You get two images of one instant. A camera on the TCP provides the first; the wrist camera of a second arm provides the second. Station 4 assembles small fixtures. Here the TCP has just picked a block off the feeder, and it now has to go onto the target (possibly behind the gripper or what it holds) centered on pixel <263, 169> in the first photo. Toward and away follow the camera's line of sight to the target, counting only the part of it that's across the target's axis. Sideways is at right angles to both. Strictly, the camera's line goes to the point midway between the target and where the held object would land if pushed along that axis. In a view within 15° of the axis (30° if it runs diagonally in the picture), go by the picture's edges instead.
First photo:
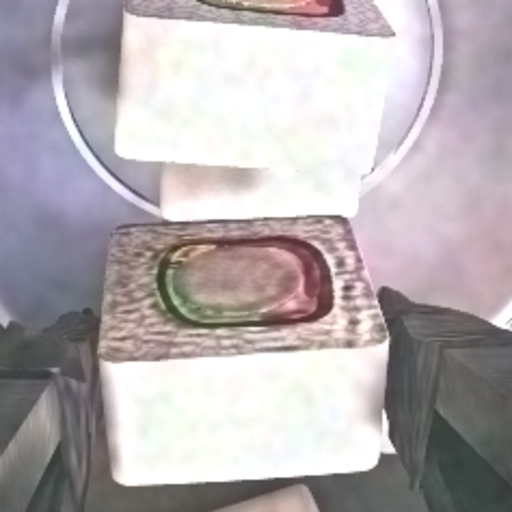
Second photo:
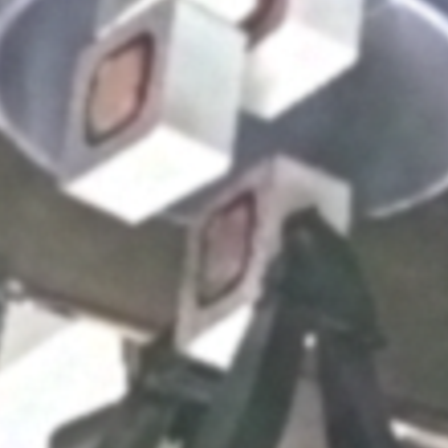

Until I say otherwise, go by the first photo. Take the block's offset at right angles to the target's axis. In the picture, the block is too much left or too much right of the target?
Too much left
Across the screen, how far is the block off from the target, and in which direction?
8.4 mm to the left
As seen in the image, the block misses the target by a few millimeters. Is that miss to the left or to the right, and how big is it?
To the left, 8.4 mm
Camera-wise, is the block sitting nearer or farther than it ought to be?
farther
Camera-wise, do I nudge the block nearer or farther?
nearer
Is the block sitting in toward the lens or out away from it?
out
